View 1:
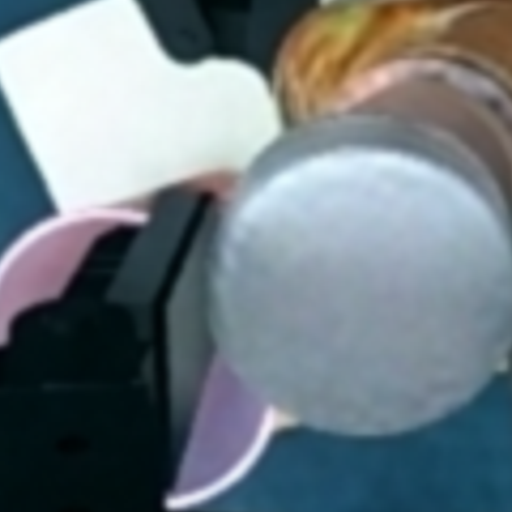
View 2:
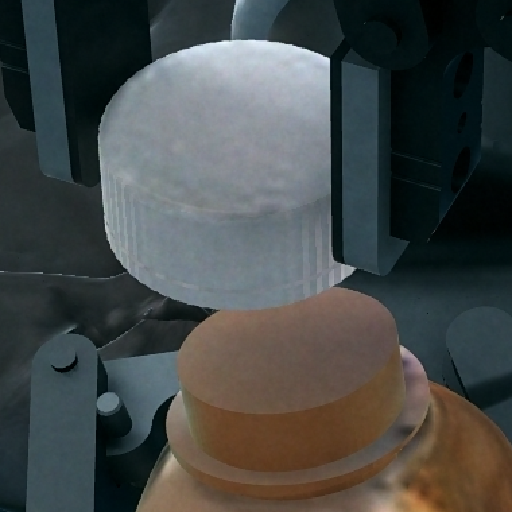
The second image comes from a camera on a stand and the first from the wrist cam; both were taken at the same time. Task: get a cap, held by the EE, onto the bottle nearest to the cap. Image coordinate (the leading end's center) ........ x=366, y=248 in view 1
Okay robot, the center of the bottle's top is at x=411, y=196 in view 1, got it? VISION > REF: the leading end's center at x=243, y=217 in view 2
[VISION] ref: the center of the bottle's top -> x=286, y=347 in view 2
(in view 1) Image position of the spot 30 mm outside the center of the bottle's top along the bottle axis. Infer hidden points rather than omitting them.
x=370, y=253
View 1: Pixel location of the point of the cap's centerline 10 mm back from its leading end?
x=365, y=279
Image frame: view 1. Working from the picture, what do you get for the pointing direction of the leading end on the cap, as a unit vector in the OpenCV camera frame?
[0.02, -0.28, 0.96]
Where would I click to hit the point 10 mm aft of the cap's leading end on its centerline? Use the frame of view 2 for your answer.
x=241, y=162
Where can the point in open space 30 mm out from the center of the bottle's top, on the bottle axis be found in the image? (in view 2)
x=252, y=170
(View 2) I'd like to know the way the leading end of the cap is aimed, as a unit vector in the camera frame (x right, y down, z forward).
[0.07, 0.74, 0.67]
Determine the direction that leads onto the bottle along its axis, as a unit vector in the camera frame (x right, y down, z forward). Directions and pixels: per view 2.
[0.19, 0.83, 0.52]
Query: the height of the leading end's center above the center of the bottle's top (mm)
23.0
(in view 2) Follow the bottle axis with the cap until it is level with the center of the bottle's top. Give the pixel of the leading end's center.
x=270, y=352
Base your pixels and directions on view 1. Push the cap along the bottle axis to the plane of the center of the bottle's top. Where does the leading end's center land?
x=398, y=205
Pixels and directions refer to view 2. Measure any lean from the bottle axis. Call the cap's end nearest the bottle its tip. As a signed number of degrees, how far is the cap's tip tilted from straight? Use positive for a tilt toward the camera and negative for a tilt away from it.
-11°
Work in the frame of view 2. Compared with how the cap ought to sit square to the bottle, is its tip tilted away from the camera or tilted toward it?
Away from the camera
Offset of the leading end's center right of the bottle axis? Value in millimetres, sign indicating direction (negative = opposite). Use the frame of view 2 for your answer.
-2.4
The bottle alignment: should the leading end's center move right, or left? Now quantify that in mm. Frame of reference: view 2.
2.4 mm right
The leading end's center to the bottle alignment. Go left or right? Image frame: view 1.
Right
